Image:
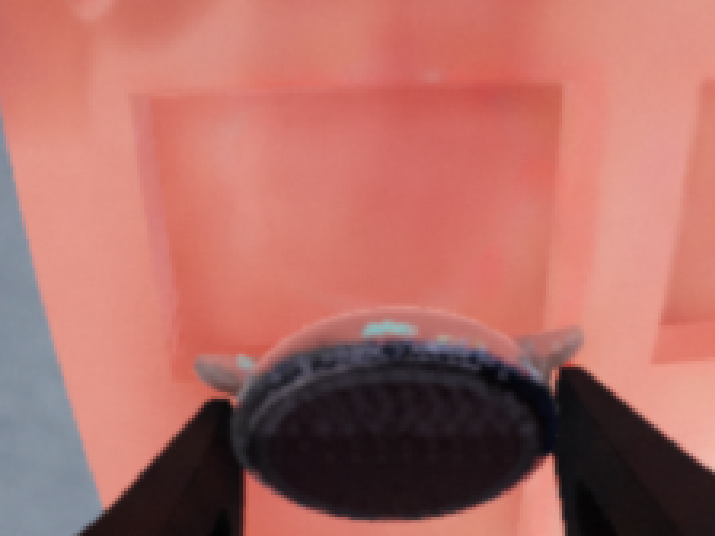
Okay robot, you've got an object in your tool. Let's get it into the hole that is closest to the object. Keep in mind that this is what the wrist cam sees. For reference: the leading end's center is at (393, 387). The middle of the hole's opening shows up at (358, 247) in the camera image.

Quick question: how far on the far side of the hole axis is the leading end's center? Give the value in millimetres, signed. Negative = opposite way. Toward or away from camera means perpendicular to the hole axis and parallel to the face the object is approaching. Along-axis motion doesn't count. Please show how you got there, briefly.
Leading end at (393, 387), hole at (358, 247)
Gap along the axis ≈ 26.7 mm
Pushed straight in, it lands at (388, 282)
Its miss has a component of 35.4 px to the far side
Scale that way ≈ 5.26 px/mm
Offset = 35.4 / 5.26 = 6.7 mm
So: 6.7
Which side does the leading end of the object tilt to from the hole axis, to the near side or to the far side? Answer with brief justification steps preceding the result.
If it were straight, the object would be seen about 40° from end-on
It's seen about 54° from end-on
Its tail end leans 54 - 40 = 14° to the far side, so its leading end points to the near side
So: Near side
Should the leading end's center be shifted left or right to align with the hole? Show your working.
Leading end at (393, 387), hole at (358, 247)
Gap along the axis ≈ 26.7 mm
Pushed straight in, it lands at (388, 282)
Its miss has a component of 29.2 px right
Scale that way ≈ 6.22 px/mm
Offset = 29.2 / 6.22 = 4.7 mm
So: Left
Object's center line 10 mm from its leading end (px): (395, 448)
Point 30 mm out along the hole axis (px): (357, 365)
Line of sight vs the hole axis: 31°
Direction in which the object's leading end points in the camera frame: [-0.01, -0.60, 0.80]
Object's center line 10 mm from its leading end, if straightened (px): (395, 436)
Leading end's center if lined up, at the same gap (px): (357, 349)
